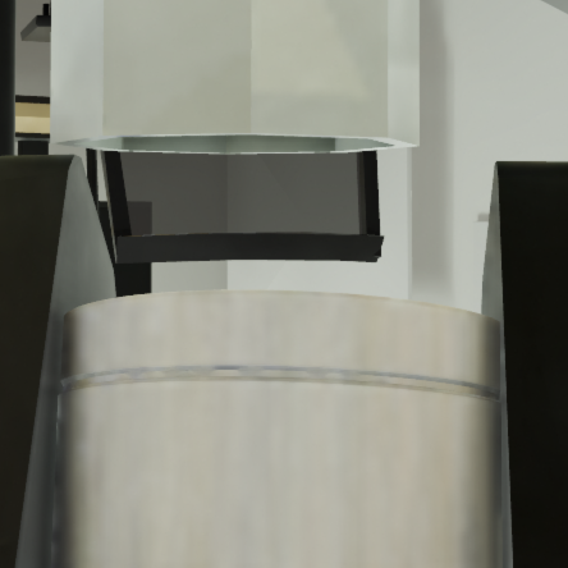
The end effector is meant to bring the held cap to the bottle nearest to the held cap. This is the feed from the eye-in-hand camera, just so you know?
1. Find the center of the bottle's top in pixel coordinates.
(235, 145)
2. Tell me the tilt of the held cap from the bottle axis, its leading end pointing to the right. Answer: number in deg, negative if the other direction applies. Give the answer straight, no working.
+1
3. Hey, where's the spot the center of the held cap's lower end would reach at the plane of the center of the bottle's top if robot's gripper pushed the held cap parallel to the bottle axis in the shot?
(285, 145)
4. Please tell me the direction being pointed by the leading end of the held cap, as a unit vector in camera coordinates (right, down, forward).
[0.03, -0.96, 0.27]
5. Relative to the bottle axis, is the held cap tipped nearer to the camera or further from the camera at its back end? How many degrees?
13° nearer
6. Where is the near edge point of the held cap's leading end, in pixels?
(291, 283)
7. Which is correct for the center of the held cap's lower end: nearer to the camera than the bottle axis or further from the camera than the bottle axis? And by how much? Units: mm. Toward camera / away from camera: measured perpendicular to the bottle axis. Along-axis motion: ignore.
0.5 mm nearer
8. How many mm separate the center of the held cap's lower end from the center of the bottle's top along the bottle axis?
12.1 mm
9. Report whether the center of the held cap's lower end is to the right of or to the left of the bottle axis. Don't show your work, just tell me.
right
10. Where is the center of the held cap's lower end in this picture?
(286, 326)
